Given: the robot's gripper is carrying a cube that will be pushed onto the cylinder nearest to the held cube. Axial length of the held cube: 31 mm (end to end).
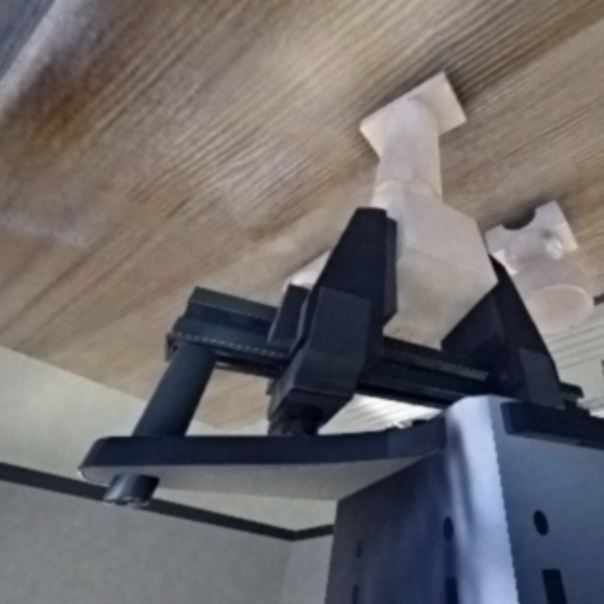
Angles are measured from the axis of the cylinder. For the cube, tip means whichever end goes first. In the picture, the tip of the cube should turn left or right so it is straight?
right

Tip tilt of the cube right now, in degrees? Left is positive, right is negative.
+5.5°

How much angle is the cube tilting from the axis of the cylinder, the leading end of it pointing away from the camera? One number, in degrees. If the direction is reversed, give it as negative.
1.9

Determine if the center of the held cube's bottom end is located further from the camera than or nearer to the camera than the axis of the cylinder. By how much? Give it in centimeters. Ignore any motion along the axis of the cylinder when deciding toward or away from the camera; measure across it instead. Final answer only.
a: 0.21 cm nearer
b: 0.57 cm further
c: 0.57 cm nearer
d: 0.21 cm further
c

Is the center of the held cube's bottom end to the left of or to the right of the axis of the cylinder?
Right
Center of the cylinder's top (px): [406, 209]
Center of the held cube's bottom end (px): [417, 233]
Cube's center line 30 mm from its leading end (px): [426, 297]
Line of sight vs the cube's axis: 37.3°
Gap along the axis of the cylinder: 2.29 cm
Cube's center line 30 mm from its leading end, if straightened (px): [415, 299]
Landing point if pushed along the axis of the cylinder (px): [418, 198]
